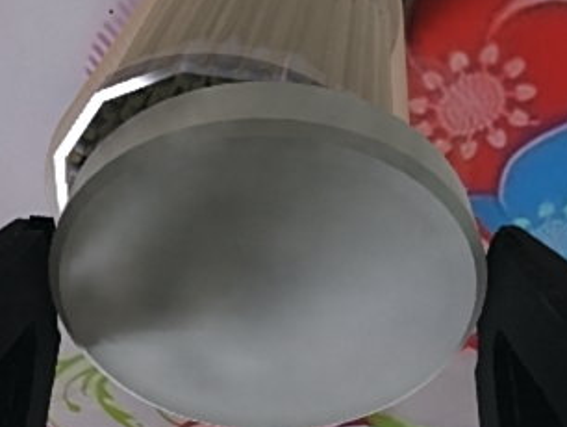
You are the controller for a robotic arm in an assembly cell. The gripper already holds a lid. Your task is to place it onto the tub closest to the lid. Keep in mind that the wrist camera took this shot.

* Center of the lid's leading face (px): (269, 262)
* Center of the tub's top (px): (222, 222)
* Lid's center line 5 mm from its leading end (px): (269, 288)
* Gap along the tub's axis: 6.9 mm
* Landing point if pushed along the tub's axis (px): (275, 229)
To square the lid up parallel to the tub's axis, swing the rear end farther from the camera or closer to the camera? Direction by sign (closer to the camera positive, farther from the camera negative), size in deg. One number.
-2
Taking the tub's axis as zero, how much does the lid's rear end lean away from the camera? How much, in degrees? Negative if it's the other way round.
-2
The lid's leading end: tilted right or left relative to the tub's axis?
Left
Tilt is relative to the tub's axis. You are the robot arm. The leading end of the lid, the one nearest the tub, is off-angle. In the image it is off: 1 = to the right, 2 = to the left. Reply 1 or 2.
2
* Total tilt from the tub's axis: 7 degrees
